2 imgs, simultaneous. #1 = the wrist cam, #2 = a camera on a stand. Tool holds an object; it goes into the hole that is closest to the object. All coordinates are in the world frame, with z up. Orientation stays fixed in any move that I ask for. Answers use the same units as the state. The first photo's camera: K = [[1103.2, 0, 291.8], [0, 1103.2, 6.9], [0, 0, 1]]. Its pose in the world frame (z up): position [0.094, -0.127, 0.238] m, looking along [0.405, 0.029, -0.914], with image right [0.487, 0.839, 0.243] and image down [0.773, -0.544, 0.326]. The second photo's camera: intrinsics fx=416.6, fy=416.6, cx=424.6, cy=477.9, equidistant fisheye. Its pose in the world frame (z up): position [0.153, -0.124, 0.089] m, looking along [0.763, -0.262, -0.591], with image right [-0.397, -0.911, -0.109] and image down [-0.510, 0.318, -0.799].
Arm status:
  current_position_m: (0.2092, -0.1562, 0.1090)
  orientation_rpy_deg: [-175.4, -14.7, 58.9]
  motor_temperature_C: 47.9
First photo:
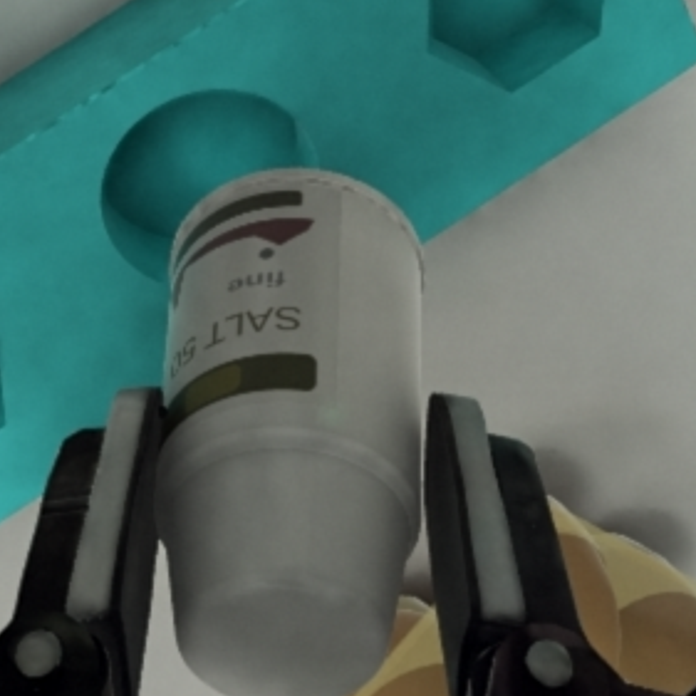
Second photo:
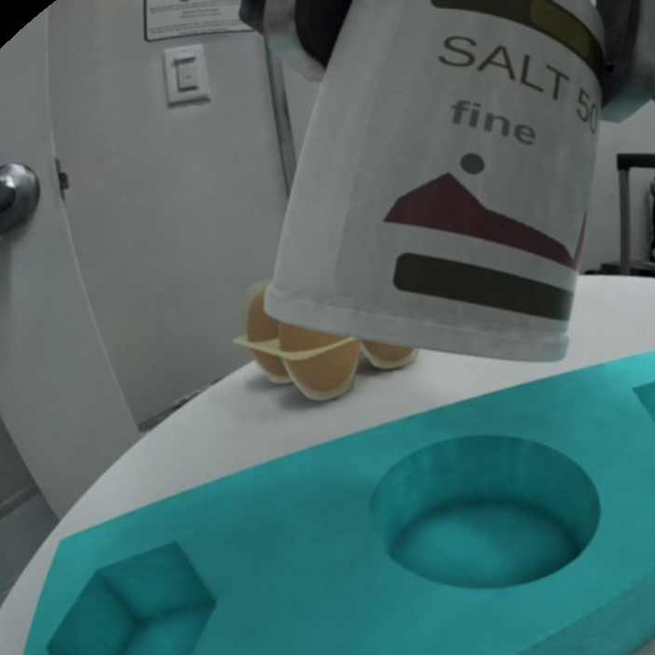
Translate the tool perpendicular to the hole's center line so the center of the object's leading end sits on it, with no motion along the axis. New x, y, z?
(0.2075, -0.1654, 0.1090)
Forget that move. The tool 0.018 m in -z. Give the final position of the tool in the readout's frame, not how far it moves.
(0.2092, -0.1562, 0.0910)
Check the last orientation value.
[-175.4, -14.7, 58.9]
